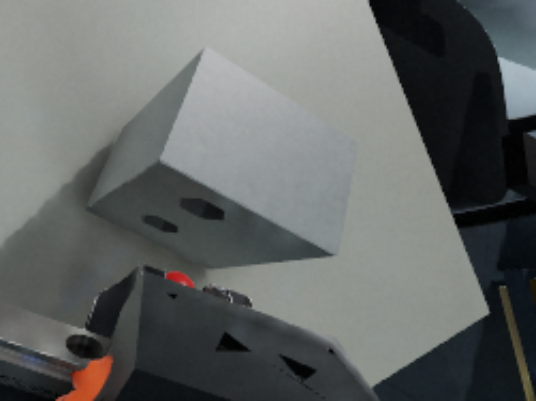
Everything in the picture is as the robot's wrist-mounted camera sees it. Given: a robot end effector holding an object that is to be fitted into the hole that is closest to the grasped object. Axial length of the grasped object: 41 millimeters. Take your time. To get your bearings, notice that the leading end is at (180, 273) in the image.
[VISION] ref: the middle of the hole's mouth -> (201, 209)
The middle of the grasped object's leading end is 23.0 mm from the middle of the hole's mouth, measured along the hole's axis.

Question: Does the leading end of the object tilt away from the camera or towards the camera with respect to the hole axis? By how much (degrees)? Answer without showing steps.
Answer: Away, 5°
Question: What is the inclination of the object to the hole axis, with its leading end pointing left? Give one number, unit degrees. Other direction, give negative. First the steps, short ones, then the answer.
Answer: Leading end at (180, 273)
10 mm back along its center line: (172, 302)
If it were straight, that would be at (170, 302)
The difference has a component of 1.7 px right
At about 3.06 px/mm, that's 1.7 / 3.06 = 0.6 mm
Its tail end leans asin(0.6 / 10) = 3° that way, so its leading end points left
Final answer: 3
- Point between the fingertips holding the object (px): (176, 280)
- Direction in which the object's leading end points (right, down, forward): [0.27, -0.81, 0.53]
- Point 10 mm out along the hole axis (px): (192, 235)
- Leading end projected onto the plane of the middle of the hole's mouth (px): (200, 212)
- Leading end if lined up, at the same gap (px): (180, 271)
